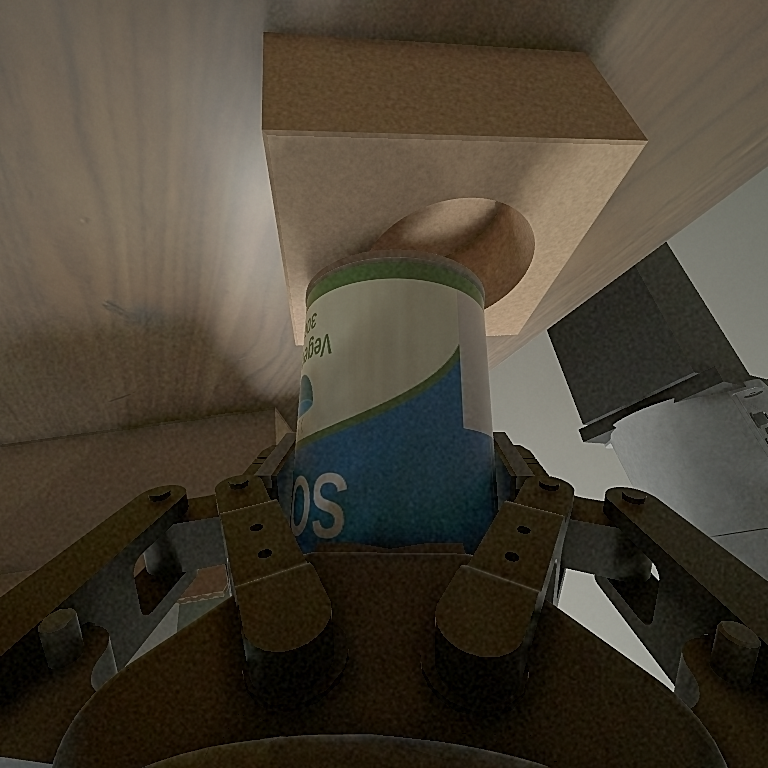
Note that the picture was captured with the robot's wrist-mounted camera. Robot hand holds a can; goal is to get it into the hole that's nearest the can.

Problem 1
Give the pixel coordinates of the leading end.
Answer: [394, 303]

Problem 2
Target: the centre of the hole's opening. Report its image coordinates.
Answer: [447, 272]

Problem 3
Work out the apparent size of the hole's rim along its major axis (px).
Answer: 179

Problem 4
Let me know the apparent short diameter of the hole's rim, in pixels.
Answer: 117

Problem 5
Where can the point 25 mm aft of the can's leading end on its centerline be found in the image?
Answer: [394, 365]

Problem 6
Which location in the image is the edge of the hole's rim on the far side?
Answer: [453, 321]

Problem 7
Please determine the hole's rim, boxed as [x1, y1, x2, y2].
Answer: [361, 197, 534, 324]

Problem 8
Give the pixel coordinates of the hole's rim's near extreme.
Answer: [438, 202]

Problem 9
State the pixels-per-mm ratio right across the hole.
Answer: 2.6

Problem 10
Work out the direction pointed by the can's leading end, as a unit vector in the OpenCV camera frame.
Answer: [0.01, -0.95, 0.31]

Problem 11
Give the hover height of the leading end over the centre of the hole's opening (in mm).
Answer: 11.4

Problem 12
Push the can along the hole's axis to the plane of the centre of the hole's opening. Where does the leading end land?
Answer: [390, 280]

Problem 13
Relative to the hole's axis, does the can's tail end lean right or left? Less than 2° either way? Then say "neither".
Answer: left

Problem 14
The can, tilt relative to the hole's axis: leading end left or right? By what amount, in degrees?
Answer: 10° right

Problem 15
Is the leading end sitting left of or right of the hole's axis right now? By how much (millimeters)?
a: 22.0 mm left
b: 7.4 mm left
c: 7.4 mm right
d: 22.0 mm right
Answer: a

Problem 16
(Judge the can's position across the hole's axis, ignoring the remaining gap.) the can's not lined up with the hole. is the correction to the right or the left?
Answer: to the right

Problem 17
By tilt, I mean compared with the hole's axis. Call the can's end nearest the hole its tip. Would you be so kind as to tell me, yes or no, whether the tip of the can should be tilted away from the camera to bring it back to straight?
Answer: Yes

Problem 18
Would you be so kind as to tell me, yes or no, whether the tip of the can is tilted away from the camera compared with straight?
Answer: No
